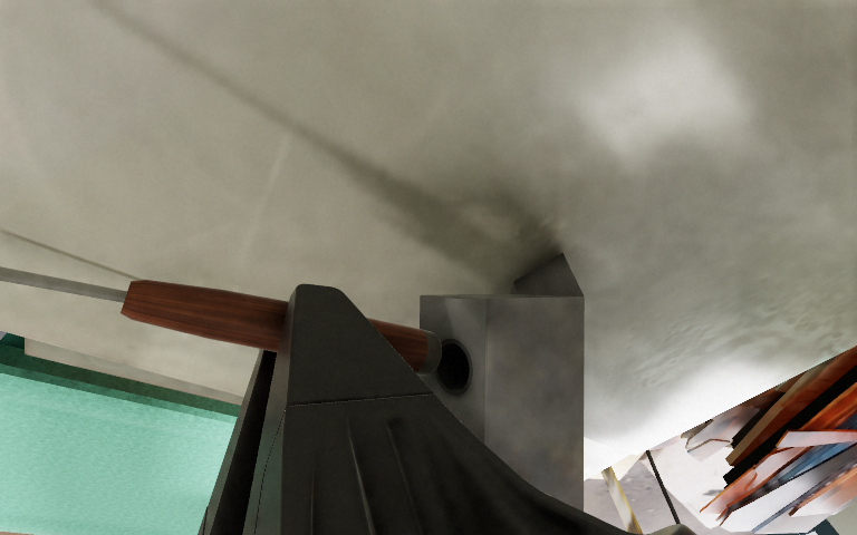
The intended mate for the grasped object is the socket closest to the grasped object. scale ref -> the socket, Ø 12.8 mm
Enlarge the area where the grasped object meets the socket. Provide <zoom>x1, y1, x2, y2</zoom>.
<zoom>380, 290, 520, 430</zoom>
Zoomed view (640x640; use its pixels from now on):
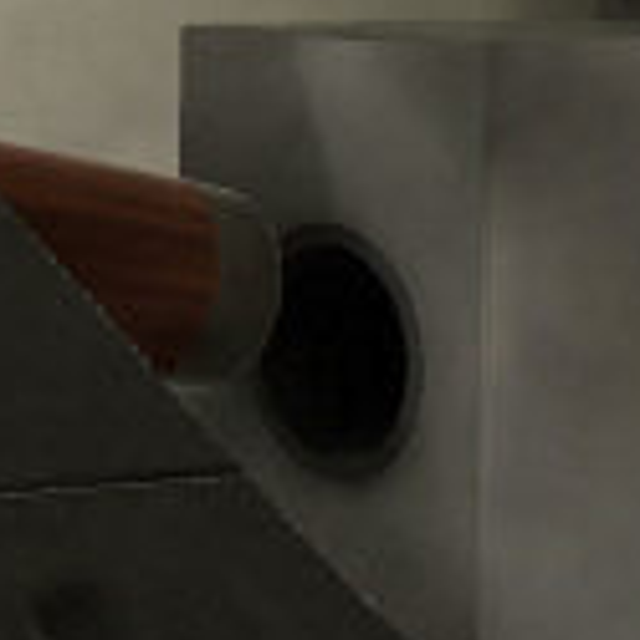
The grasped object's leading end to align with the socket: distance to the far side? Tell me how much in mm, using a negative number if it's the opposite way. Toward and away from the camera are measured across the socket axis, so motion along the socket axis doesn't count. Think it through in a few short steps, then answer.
Leading end at [233, 293], socket at [329, 351]
Gap along the axis ≈ 4.2 mm
Pushed straight in, it lands at [285, 287]
Its miss has a component of 33.8 px to the far side
Scale that way ≈ 11.23 px/mm
Offset = 33.8 / 11.23 = 3.0 mm
Final answer: -3.0
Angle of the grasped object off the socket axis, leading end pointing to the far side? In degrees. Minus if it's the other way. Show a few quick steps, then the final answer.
If it were straight, the grasped object would be seen about 50° from end-on
It's seen about 52° from end-on
Its back end leans 52 - 50 = 2° to the far side, so its leading end points to the near side
Final answer: -2
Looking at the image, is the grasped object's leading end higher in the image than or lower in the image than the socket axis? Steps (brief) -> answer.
Leading end at [233, 293], socket at [329, 351]
Gap along the axis ≈ 4.2 mm
Pushed straight in, it lands at [285, 287]
Its miss has a component of 69.9 px toward the top of the picture
Scale that way ≈ 16.92 px/mm
Offset = 69.9 / 16.92 = 4.1 mm
Final answer: Higher
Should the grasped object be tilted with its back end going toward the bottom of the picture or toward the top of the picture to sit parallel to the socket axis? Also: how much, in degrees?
14 degrees down
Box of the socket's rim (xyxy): [257, 243, 407, 461]
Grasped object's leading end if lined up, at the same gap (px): [277, 359]
